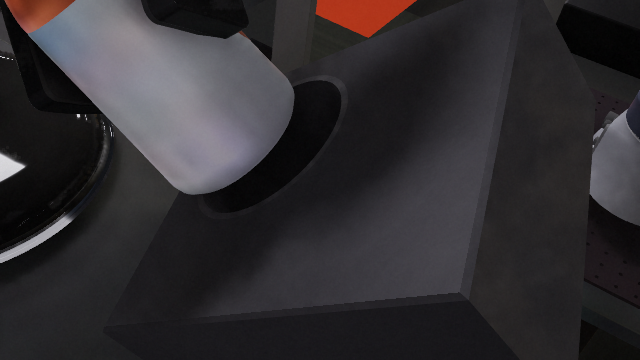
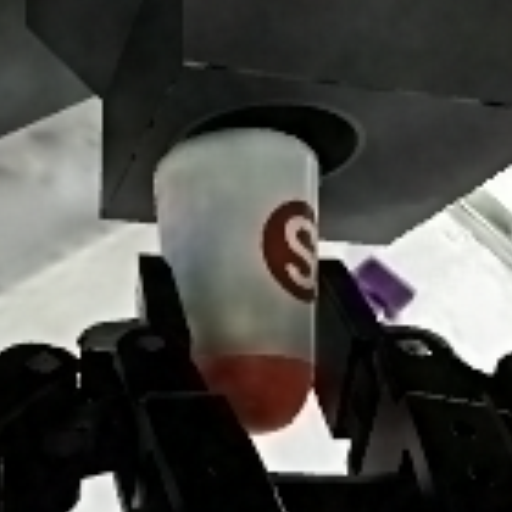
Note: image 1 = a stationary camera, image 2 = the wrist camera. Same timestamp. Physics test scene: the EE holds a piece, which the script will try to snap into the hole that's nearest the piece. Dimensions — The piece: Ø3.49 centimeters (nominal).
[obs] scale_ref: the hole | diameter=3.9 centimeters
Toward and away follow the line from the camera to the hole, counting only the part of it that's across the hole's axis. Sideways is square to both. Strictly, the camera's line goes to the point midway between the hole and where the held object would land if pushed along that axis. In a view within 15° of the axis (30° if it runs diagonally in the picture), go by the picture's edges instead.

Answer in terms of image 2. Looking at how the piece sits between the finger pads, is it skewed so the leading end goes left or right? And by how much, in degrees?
0°
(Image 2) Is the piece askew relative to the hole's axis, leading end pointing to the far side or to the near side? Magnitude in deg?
1° to the near side
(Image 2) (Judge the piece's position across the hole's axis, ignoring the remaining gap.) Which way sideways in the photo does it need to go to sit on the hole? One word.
right
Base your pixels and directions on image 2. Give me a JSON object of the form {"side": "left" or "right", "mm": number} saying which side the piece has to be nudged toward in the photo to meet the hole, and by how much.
{"side": "right", "mm": 6.4}
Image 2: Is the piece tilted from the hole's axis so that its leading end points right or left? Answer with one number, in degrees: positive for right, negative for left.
-1
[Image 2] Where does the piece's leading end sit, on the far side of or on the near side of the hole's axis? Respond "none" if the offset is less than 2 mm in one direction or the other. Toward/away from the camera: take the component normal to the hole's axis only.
Near side
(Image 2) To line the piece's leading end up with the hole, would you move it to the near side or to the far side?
Far side
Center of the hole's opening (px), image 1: (269, 143)
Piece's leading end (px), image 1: (239, 140)
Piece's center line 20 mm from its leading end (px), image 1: (178, 78)
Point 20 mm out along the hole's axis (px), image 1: (209, 79)
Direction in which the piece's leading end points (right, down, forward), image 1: [0.57, 0.63, 0.53]
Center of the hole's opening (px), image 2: (263, 152)
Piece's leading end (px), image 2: (234, 161)
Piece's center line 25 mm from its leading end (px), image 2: (237, 270)
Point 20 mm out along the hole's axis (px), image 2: (266, 237)
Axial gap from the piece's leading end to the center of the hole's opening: 3.1 mm
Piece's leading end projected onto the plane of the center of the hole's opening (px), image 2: (234, 148)
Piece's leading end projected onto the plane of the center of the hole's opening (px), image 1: (247, 149)
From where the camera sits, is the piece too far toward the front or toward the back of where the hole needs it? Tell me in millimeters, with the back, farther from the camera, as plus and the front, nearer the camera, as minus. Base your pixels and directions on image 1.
+5.3 mm
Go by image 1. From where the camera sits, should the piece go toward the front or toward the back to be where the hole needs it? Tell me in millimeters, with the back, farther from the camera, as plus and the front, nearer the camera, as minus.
-5.3 mm
